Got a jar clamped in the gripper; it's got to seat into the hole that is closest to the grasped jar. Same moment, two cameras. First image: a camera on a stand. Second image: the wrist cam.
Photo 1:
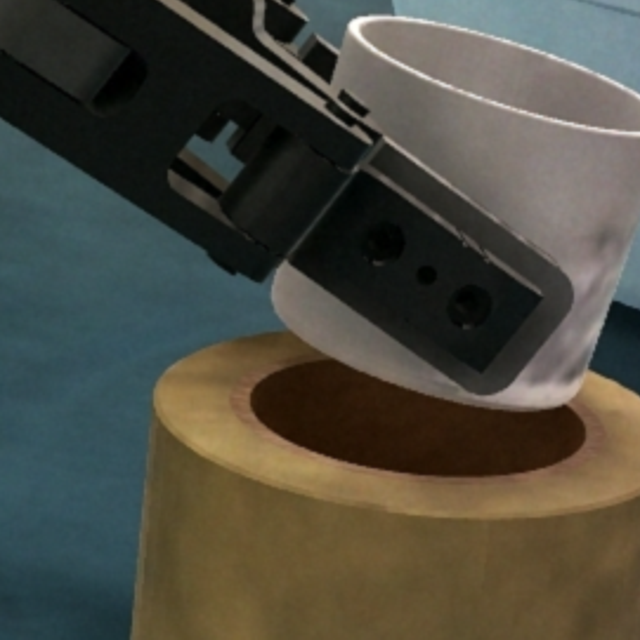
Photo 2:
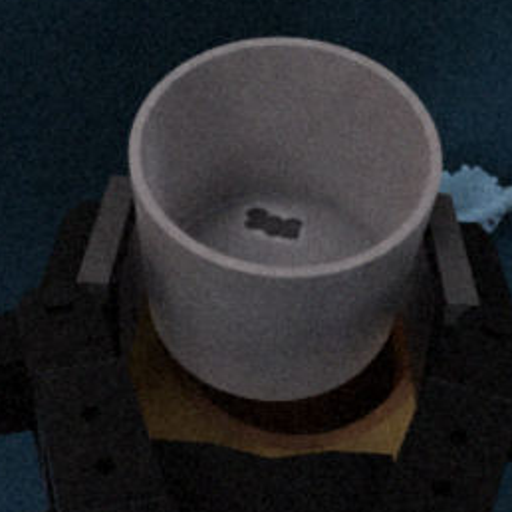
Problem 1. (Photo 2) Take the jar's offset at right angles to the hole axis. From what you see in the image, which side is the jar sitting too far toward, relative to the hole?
The left
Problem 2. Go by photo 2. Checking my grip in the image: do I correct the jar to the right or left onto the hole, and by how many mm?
Right, 5.4 mm
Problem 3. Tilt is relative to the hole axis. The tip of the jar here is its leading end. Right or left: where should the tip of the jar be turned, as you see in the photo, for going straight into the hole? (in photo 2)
left
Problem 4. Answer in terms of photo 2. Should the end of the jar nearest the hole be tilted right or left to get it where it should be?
left
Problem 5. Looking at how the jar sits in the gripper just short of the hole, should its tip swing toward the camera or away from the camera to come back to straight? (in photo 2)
Its tip should swing 11° away from the camera.
